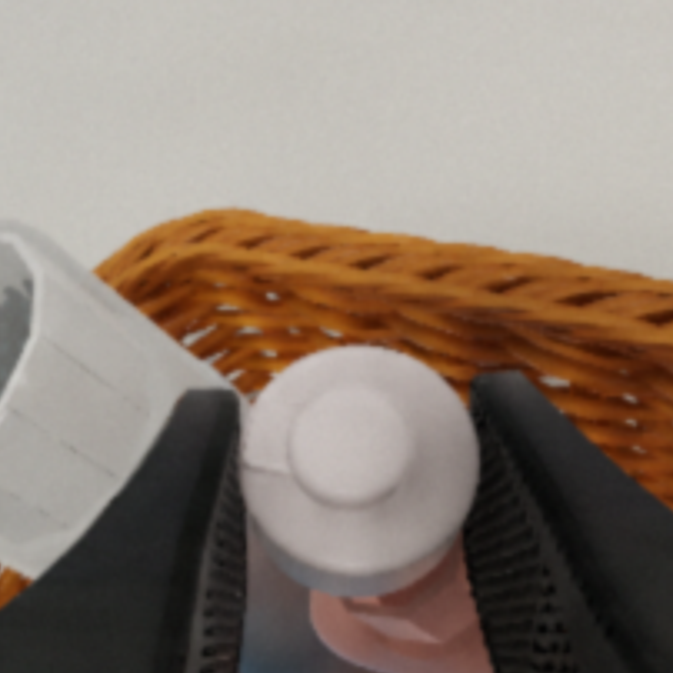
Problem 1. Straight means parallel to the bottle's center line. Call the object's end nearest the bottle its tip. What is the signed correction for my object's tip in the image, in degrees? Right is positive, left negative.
25°
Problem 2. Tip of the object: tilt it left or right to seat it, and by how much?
Right by 25°
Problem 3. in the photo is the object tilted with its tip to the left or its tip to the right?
left
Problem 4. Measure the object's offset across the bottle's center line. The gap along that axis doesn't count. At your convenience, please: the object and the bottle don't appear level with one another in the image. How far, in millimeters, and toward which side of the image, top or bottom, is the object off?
Toward the top, 3 mm
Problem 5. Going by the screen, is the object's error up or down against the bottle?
The error is up on the screen.
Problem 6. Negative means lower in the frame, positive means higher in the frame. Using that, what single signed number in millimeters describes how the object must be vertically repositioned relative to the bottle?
-3 mm
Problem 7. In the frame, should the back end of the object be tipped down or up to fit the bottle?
up
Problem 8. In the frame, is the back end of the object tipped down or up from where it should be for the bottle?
down
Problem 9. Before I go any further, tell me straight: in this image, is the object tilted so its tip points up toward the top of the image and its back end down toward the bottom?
Yes
